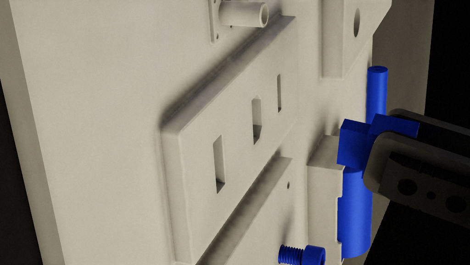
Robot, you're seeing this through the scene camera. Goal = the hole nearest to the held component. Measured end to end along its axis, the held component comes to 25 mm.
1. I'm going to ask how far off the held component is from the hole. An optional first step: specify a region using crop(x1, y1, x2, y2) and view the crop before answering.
crop(220, 30, 400, 210)
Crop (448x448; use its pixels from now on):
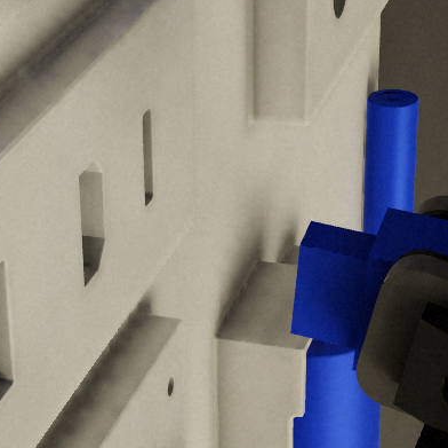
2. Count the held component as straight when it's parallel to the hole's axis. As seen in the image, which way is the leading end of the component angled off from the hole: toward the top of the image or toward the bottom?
top
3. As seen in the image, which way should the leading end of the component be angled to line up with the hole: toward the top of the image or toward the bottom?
bottom
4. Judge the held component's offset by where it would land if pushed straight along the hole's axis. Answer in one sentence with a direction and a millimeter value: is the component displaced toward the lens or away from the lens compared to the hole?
It is displaced 3.0 mm toward the lens.
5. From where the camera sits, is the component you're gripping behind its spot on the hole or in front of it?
In front
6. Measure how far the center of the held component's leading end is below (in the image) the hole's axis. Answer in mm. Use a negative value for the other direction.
4.4
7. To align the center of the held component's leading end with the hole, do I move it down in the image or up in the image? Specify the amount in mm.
up, 4.4 mm
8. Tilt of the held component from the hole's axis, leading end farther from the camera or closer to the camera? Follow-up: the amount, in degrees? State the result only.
closer, 3°
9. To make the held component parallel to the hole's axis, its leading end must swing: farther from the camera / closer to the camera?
farther
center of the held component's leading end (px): (302, 273)
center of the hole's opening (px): (93, 219)
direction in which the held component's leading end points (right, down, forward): [-0.93, -0.22, 0.30]
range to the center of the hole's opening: 25.6 cm
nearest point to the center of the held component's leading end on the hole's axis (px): (310, 244)
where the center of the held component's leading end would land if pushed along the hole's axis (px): (84, 246)
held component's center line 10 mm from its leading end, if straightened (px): (371, 282)
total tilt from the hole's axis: 7°
